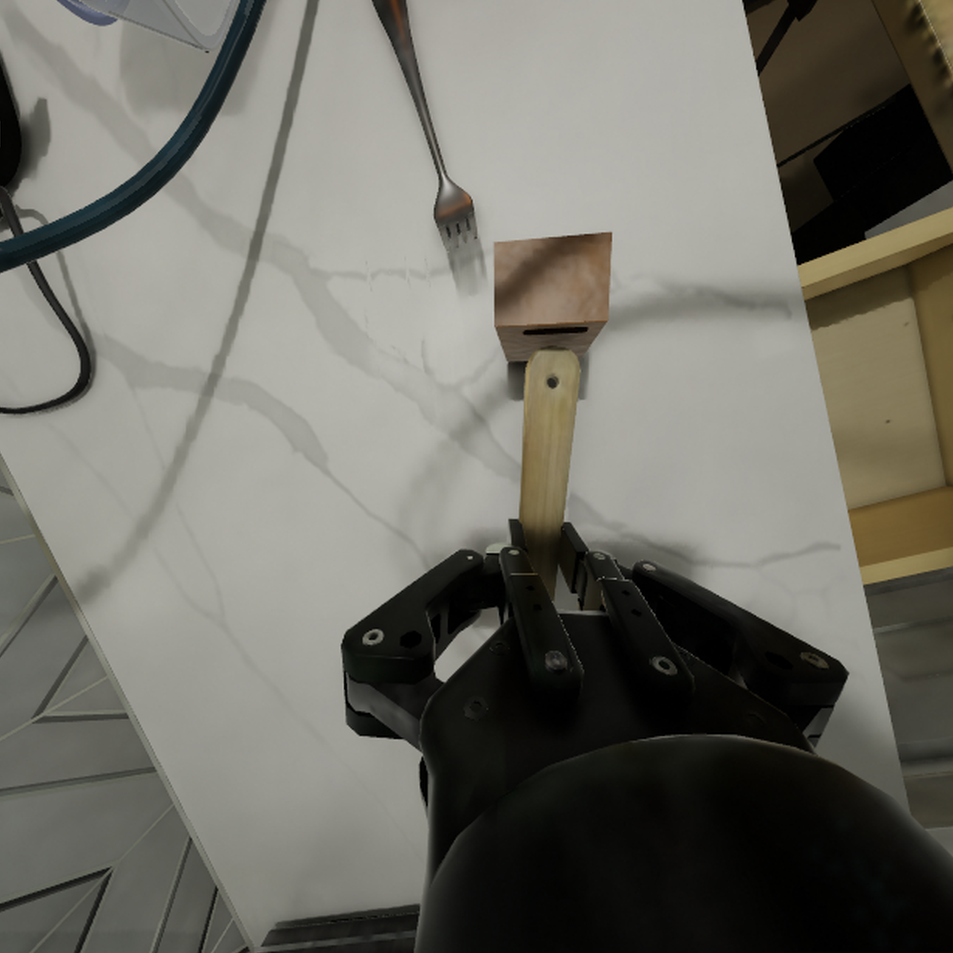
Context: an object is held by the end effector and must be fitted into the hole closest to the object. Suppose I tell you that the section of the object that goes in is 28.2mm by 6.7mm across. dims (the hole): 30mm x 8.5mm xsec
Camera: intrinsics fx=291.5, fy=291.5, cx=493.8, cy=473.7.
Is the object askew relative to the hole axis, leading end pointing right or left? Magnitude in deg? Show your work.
Leading end at (554, 346)
50 mm back along its center line: (546, 444)
If it were straight, that would be at (552, 444)
The difference has a component of 6.7 px left
At about 1.89 px/mm, that's 6.7 / 1.89 = 3.5 mm
Its tail end leans asin(3.5 / 50) = 4° that way, so its leading end points right
Answer: Right, 4°
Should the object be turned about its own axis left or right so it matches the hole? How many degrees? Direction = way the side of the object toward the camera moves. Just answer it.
Left, 8°
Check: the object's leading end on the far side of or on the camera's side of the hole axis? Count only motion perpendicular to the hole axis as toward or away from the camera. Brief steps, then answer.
Leading end at (554, 346), hole at (555, 331)
Gap along the axis ≈ 3.9 mm
Pushed straight in, it lands at (555, 338)
Its miss has a component of 7.8 px away from the camera
Scale that way ≈ 0.65 px/mm
Offset = 7.8 / 0.65 = 12.0 mm
Answer: Far side
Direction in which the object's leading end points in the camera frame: [0.06, -0.99, -0.16]
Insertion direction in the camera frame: [-0.01, -0.99, -0.15]
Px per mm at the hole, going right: 2.2
